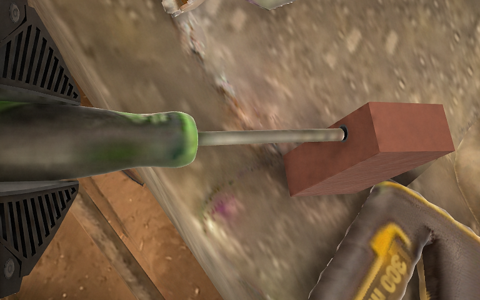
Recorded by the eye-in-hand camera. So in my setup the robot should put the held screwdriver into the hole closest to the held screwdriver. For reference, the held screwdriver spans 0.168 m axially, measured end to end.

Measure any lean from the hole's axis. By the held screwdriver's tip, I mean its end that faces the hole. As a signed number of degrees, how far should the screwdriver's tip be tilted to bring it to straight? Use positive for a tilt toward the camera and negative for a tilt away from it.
-4.2°
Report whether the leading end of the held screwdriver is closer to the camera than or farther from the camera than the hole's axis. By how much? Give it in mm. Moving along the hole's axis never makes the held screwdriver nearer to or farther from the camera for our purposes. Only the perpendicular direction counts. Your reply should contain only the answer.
6.1 mm closer
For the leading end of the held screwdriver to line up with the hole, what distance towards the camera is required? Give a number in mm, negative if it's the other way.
-6.1
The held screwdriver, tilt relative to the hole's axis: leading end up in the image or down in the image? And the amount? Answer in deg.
0.3 degrees up
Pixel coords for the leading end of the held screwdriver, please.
(341, 134)
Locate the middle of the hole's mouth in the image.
(342, 133)
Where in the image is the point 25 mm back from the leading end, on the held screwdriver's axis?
(291, 134)
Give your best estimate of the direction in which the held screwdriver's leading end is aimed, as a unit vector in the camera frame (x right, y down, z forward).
[0.92, -0.01, 0.39]
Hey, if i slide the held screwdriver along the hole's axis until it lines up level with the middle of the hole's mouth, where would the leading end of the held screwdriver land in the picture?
(351, 134)
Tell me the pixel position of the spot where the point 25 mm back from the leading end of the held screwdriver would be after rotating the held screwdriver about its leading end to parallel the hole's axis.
(293, 134)
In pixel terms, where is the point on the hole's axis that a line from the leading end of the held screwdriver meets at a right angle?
(333, 133)
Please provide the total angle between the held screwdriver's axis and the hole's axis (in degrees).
4.2
